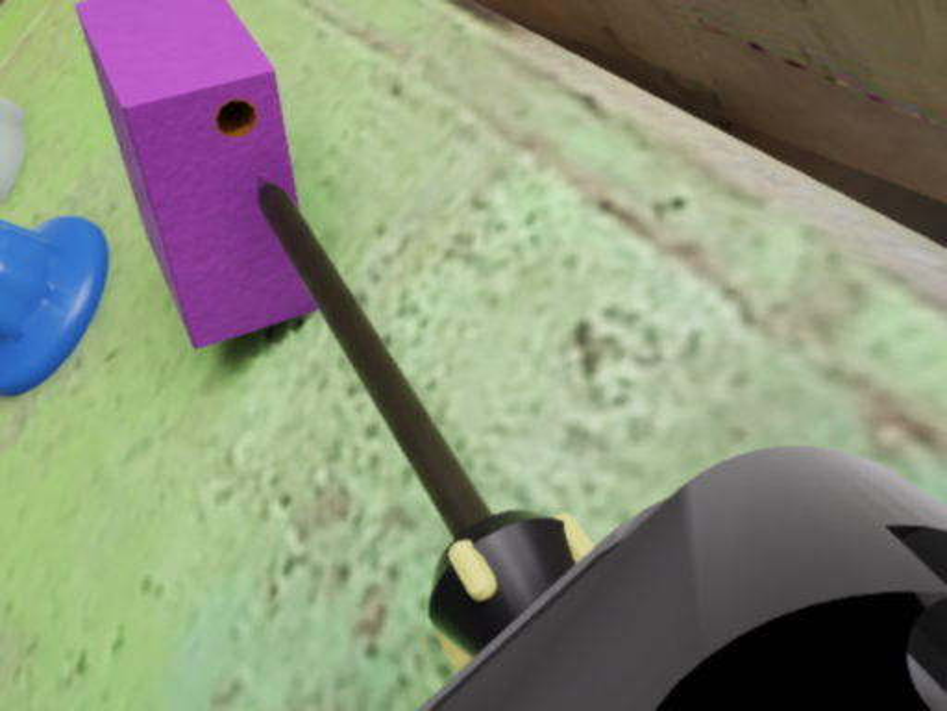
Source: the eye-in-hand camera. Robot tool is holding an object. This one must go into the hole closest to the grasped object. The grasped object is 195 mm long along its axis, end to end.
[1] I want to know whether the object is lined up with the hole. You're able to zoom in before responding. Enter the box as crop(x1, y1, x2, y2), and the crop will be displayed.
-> crop(140, 90, 350, 300)
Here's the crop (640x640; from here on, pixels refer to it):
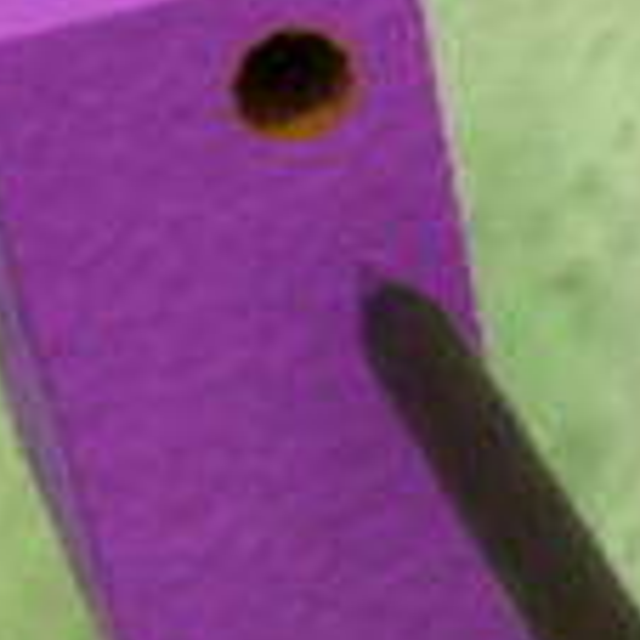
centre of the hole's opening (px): (292, 85)
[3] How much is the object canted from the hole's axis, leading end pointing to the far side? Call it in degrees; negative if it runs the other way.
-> 1
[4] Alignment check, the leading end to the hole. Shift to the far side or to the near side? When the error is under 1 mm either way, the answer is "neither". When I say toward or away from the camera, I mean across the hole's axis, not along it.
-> near side
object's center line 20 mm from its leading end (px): (462, 428)
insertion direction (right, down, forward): [-0.43, -0.62, 0.66]
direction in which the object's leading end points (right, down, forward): [-0.44, -0.60, 0.67]
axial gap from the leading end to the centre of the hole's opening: 7 mm
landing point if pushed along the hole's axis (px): (324, 200)
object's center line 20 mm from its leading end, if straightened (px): (462, 434)
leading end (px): (357, 256)
